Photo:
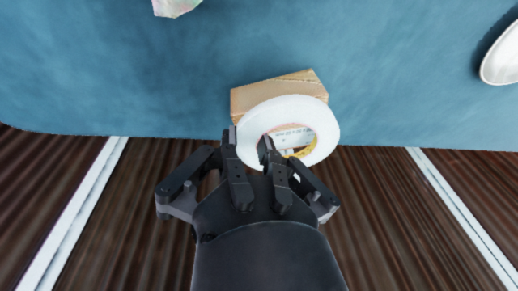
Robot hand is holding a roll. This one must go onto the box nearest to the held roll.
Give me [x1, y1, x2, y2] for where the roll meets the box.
[170, 30, 370, 230]
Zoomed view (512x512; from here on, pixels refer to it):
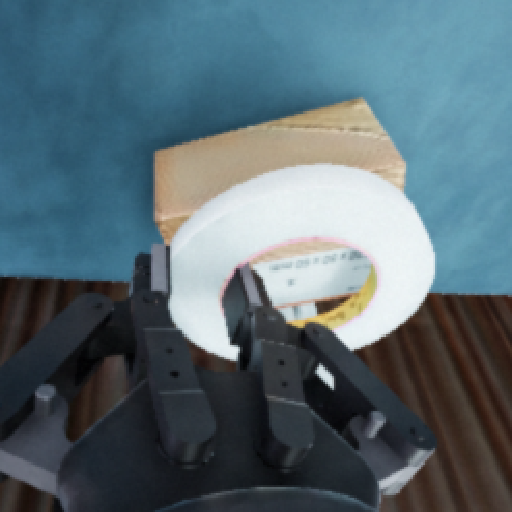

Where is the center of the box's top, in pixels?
[287, 258]

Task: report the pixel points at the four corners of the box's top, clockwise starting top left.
[151, 219], [408, 163], [396, 289], [201, 325]

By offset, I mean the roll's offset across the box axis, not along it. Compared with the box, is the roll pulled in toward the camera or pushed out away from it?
Pulled in

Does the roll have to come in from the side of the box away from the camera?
No

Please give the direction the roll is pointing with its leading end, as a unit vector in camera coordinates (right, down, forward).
[-0.04, -0.79, 0.61]

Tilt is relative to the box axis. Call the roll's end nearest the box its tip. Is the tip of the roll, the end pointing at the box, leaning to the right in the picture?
Yes

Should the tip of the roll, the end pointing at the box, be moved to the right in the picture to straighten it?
No

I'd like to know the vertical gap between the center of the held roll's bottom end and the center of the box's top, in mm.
17.8 mm

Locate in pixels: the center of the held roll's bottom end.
[294, 276]

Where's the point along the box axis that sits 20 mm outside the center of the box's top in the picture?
[293, 288]

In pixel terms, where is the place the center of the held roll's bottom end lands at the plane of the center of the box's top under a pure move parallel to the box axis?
[288, 249]

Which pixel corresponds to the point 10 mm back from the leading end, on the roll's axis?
[296, 293]
